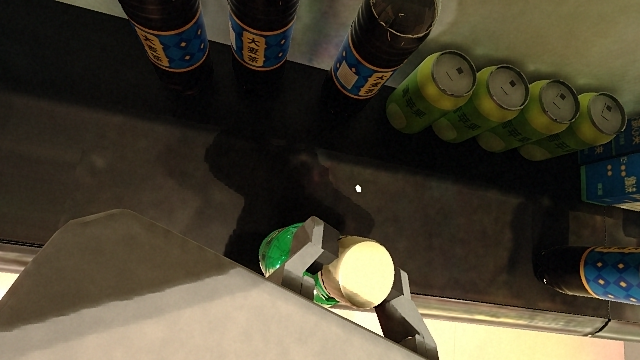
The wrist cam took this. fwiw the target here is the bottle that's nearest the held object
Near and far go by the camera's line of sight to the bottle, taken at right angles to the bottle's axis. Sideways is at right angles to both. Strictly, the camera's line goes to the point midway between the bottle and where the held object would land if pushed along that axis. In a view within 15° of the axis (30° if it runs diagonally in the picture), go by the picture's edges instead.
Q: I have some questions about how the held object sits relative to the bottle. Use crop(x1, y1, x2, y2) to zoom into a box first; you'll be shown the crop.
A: crop(280, 220, 400, 340)
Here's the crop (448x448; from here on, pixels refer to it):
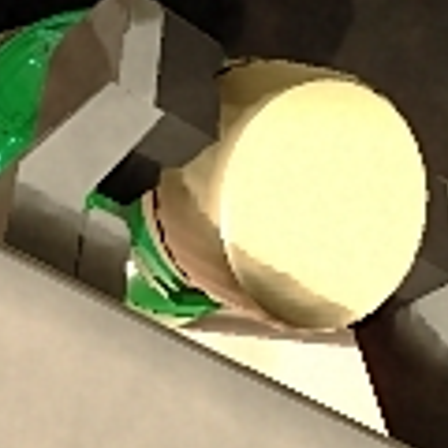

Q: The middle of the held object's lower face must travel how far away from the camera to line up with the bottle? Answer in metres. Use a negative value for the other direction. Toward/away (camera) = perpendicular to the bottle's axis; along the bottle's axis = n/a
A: -0.001

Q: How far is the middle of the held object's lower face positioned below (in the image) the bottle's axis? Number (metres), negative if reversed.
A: -0.005

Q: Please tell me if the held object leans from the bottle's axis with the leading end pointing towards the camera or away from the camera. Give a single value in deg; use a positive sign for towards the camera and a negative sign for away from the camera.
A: +13

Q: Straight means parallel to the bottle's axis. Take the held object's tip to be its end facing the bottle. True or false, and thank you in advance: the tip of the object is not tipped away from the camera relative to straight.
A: True

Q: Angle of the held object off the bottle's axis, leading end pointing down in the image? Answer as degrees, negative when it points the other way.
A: 0

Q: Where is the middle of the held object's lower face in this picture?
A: (248, 177)

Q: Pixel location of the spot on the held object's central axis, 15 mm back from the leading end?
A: (311, 197)

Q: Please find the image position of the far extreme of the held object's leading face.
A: (342, 209)

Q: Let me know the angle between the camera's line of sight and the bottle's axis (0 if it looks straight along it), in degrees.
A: 17°

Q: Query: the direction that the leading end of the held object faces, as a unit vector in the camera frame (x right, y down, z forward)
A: [-0.42, 0.09, 0.90]

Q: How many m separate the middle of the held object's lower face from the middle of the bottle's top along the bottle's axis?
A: 0.006 m

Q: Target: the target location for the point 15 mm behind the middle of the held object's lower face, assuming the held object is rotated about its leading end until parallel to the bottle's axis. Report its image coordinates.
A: (286, 187)

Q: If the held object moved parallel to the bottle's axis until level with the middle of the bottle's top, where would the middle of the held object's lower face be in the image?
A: (235, 174)
